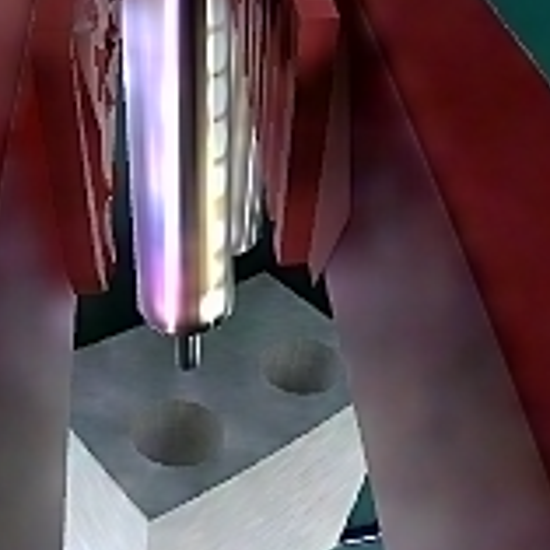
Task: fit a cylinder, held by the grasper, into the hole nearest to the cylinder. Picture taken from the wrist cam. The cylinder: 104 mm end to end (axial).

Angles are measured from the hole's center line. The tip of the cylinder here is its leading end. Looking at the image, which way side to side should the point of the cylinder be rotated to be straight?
Left
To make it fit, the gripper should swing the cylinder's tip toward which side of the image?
Left
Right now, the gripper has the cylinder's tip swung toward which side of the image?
Right
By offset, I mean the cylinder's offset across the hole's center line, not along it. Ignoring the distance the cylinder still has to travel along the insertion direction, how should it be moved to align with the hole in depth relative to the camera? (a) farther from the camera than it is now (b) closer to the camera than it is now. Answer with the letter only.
b
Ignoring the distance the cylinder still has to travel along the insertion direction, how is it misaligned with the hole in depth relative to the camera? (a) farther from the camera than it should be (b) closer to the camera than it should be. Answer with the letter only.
a
